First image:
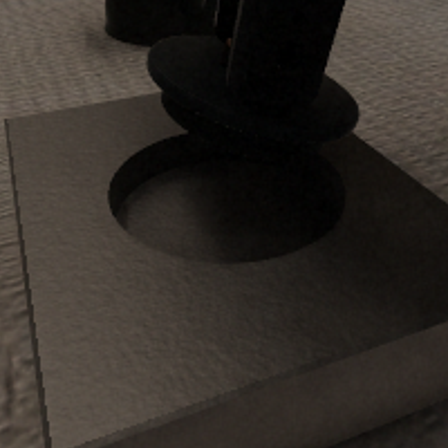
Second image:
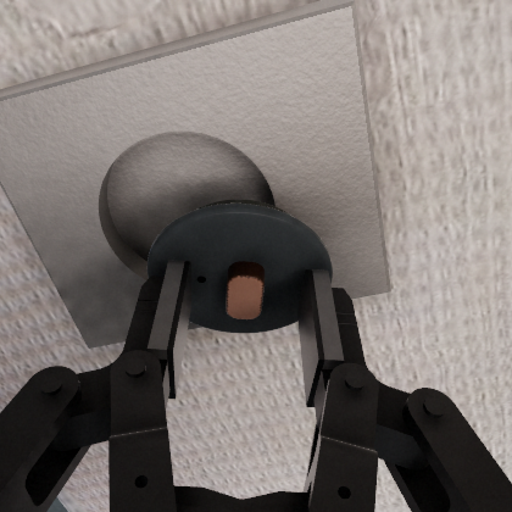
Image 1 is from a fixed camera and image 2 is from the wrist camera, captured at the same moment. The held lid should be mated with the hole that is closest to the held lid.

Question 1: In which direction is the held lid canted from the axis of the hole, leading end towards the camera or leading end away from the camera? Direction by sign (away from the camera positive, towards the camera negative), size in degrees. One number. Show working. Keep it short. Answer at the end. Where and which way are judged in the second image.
Leading end at x=241, y=253
10 mm back along its center line: x=239, y=275
If it were straight, that would be at x=240, y=268
The difference has a component of 7.0 px away from the camera
At about 2.57 px/mm, that's 7.0 / 2.57 = 2.7 mm
Its back end leans asin(2.7 / 10) = 16° that way, so its leading end points towards the camera
=> -16

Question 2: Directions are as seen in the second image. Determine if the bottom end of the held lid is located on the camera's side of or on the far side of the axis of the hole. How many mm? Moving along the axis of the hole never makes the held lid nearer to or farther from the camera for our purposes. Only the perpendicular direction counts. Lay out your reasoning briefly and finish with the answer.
The second image: leading end at x=241, y=253, hole at x=187, y=219
The first image: leading end at x=243, y=116, hole at x=225, y=183
Let g be the gap along the axis, d the offset away from the second image's camera, and s the offset to the right in the second image
s ≈ 20.4 mm
In the second image it looks 6.2 mm out along the axis: 0.46 g + 0.88 d - 0.11 s = 6.2
In the first image it looks 19.7 mm out along the axis: 0.83 g - 0.02 d + 0.56 s = 19.7
Solving: g = 10.1 mm, d = 4.3 mm
=> Far side, 4.3 mm

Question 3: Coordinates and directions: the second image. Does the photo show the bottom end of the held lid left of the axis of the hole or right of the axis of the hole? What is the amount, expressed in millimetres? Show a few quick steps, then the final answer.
Leading end at x=241, y=253, hole at x=187, y=219
Gap along the axis ≈ 10.1 mm
Pushed straight in, it lands at x=241, y=239
Its miss has a component of 57.0 px right
Scale that way ≈ 2.79 px/mm
Offset = 57.0 / 2.79 = 20.4 mm
=> Right, 20.4 mm

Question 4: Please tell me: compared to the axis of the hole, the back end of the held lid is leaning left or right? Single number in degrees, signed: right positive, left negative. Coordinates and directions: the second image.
2
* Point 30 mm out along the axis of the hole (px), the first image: x=225, y=79
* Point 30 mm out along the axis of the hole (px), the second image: x=175, y=262
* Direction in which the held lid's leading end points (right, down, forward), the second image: [0.03, -0.73, 0.68]
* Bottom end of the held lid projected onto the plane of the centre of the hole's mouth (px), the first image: x=242, y=146
